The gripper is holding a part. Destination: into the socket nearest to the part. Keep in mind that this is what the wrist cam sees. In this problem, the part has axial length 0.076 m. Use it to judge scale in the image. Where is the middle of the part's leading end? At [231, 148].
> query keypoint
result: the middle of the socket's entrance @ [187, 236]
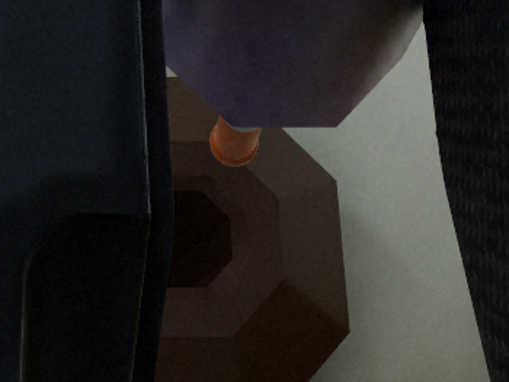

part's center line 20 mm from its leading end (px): [253, 81]
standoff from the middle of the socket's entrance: 32.2 mm
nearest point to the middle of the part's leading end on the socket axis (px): [255, 180]
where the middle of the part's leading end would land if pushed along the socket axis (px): [168, 210]
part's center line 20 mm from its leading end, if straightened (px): [285, 96]
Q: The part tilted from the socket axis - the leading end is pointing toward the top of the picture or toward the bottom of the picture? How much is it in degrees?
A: 4° down
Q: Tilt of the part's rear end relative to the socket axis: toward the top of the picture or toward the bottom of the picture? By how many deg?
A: 4° up
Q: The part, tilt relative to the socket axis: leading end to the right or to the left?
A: right
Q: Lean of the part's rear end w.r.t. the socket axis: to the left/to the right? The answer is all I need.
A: left
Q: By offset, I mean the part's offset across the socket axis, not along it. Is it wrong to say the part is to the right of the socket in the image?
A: Yes
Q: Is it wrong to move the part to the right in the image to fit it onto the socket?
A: No
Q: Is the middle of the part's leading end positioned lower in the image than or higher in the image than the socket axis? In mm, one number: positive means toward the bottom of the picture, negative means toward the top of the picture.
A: -2.9
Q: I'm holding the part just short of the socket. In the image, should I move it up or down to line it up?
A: down
